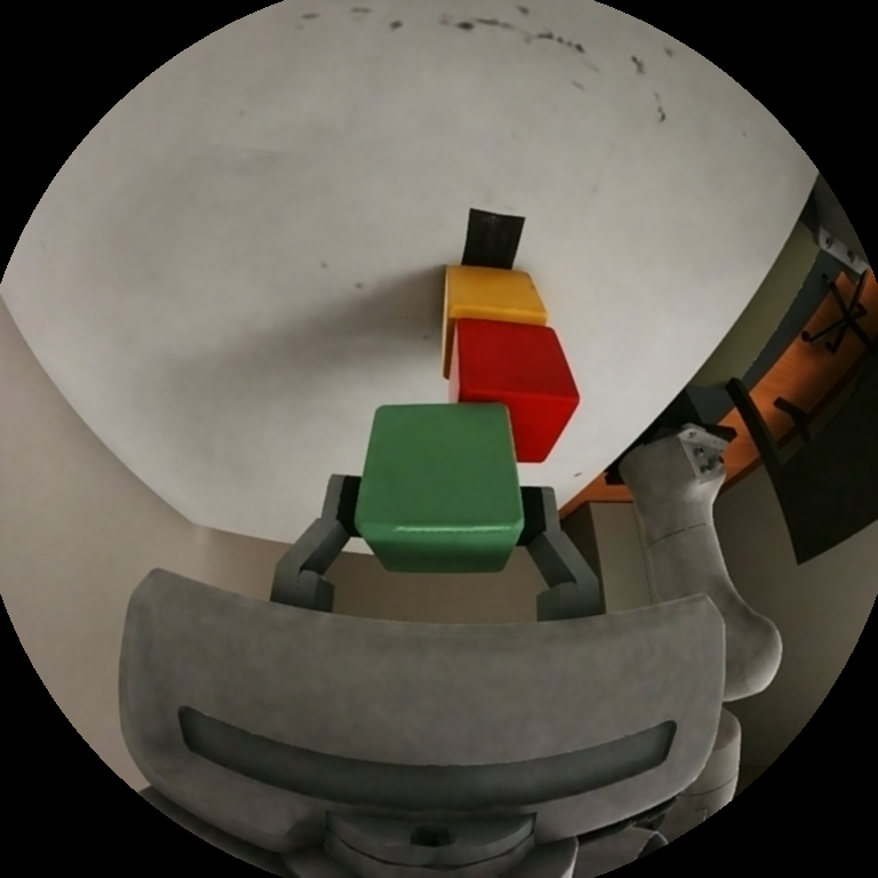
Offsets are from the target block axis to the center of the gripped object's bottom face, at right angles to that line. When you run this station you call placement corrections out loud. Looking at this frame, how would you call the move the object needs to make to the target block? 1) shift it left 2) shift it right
2
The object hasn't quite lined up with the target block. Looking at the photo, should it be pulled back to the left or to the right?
It should be pulled back to the right.
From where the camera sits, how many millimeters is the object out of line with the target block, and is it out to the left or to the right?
27 mm, to the left
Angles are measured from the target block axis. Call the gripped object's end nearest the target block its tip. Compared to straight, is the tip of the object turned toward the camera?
No
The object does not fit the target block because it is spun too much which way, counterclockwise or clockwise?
counterclockwise
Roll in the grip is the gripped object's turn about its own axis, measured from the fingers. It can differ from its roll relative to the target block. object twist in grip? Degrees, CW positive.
-6.6°
